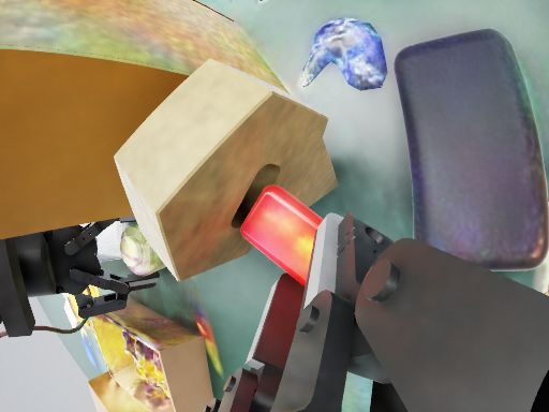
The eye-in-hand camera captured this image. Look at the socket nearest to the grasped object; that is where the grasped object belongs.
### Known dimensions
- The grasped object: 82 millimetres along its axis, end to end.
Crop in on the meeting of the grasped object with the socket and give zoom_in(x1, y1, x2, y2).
zoom_in(190, 130, 350, 290)
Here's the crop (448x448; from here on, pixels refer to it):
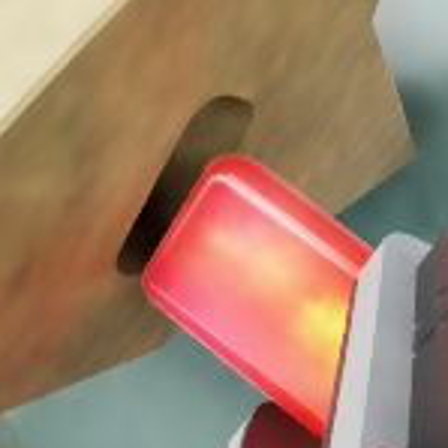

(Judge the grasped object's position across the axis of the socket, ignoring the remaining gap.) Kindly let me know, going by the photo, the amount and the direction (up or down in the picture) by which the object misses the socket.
Down, 2.8 mm

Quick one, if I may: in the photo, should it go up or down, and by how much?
Up, 2.8 mm

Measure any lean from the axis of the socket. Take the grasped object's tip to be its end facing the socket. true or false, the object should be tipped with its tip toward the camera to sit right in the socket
false
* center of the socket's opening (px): (183, 191)
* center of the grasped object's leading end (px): (180, 216)
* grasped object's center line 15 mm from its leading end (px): (270, 288)
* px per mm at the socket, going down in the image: 7.6
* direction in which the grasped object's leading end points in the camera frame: [-0.77, -0.60, 0.23]
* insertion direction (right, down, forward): [-0.71, -0.61, 0.35]
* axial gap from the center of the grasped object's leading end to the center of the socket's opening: 2.2 mm
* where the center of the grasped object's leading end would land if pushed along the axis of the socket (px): (168, 206)
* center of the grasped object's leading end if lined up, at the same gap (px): (195, 201)
